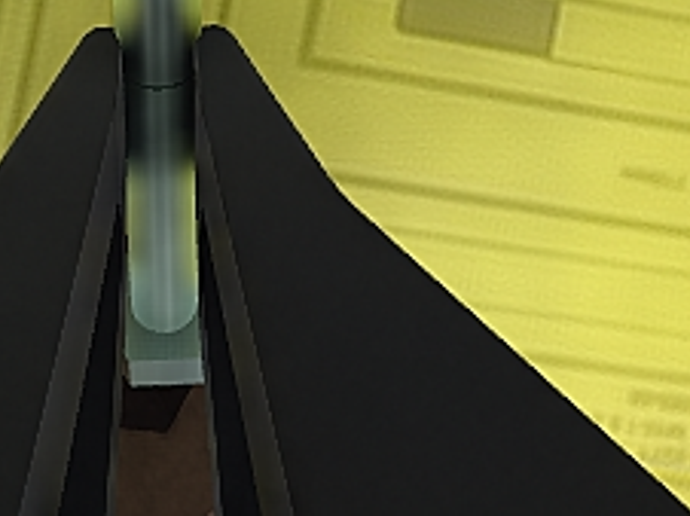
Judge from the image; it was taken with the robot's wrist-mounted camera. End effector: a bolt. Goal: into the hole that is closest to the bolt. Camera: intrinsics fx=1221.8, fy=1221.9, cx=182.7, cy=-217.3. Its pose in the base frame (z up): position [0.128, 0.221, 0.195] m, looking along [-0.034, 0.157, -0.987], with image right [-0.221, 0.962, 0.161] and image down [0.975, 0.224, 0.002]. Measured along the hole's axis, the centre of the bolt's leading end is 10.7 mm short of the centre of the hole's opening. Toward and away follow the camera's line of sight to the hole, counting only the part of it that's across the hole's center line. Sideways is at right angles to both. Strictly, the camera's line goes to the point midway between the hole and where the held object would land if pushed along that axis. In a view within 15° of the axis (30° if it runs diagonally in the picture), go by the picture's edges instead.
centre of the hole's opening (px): x=130, y=366
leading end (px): x=165, y=331
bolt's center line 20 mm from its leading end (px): x=162, y=213
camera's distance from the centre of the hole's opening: 15.5 cm
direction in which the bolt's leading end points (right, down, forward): [0.01, 0.83, 0.55]
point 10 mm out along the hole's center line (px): x=151, y=316
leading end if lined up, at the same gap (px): x=153, y=313
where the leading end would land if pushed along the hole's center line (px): x=141, y=384
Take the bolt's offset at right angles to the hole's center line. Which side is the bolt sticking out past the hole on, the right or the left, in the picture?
right
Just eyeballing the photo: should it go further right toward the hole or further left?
It should go further left.
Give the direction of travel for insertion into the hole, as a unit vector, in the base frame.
[0.82, 0.02, -0.57]
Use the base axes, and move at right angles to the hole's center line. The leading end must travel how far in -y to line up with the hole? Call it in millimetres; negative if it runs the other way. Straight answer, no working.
1
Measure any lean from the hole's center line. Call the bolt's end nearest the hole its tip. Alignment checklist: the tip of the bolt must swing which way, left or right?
left
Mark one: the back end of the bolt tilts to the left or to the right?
left
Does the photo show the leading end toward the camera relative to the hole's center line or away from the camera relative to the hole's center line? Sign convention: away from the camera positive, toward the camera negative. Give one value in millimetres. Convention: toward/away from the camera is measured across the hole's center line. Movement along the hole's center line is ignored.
-1
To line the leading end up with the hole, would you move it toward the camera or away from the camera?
away
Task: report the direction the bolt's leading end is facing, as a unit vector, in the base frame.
[0.79, 0.28, -0.54]
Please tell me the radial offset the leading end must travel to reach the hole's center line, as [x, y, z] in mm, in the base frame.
[-1.1, -1.3, -1.6]
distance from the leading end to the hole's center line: 2 mm
